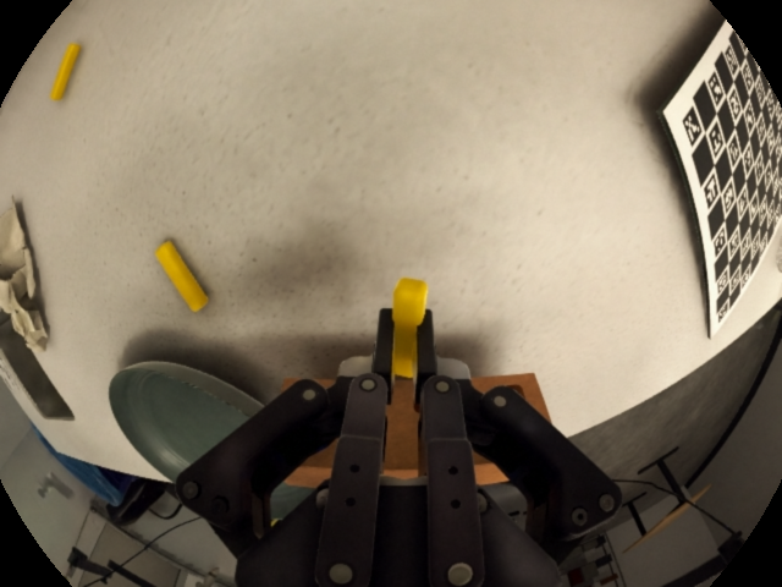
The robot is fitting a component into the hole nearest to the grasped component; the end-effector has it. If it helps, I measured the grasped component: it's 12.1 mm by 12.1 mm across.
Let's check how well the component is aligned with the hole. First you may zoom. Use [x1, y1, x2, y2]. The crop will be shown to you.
[330, 290, 480, 440]
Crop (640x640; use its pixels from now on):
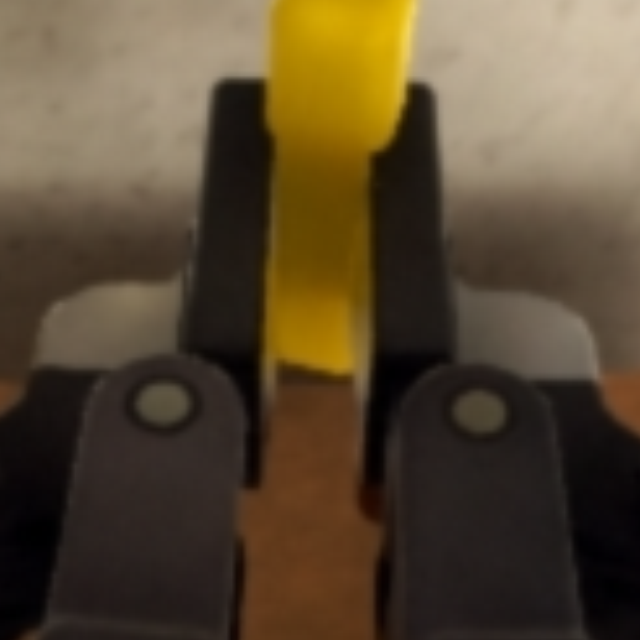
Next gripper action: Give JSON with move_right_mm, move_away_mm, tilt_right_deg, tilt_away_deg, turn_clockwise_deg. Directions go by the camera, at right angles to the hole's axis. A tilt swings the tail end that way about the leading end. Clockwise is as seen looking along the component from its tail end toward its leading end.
{"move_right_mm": 13.0, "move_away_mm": -5.5, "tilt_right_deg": -1, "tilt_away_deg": 0, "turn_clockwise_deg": -17}
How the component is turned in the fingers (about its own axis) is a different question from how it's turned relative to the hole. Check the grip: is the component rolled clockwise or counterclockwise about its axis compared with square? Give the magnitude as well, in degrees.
14° clockwise
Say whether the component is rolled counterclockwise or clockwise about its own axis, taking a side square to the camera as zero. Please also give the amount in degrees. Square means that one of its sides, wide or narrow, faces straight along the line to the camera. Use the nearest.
11° clockwise
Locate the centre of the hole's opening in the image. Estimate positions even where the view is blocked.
x=411, y=475
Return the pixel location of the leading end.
x=320, y=336
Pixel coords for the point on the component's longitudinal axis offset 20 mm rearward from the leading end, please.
x=328, y=224
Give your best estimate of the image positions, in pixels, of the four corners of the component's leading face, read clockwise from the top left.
x=287, y=290, x=377, y=311, x=355, y=385, x=260, y=362
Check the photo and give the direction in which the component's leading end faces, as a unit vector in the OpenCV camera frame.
[-0.01, 0.78, 0.63]
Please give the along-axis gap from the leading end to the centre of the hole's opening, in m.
0.0204
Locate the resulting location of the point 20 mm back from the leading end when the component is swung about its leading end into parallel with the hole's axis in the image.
x=326, y=224
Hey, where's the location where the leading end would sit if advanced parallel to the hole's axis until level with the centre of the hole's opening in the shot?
x=315, y=429
